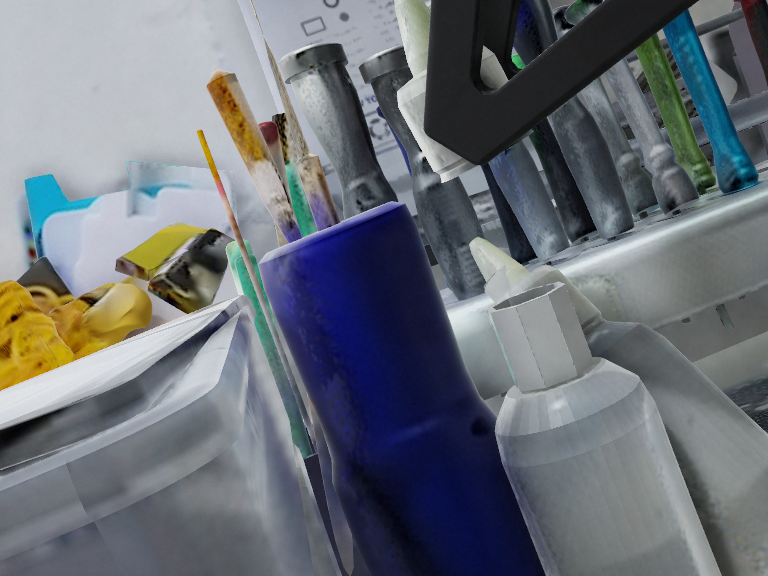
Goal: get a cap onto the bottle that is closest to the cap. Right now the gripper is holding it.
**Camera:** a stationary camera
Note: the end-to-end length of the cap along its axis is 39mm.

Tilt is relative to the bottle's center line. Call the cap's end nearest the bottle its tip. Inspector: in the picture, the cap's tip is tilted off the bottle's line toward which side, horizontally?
Right
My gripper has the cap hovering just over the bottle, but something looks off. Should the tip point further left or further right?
Further left.
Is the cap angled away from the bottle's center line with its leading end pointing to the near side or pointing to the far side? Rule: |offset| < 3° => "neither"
Far side
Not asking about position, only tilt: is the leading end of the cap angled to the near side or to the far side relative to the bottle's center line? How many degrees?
Far side, 4°
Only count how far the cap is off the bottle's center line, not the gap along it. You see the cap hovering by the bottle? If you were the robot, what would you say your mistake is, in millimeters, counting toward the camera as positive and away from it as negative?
-3 mm
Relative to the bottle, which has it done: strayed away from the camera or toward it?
away
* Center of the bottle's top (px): [525, 296]
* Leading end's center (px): [487, 156]
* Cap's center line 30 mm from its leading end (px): [419, 32]
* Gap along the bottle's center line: 31 mm
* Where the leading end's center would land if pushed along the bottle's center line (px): [537, 290]
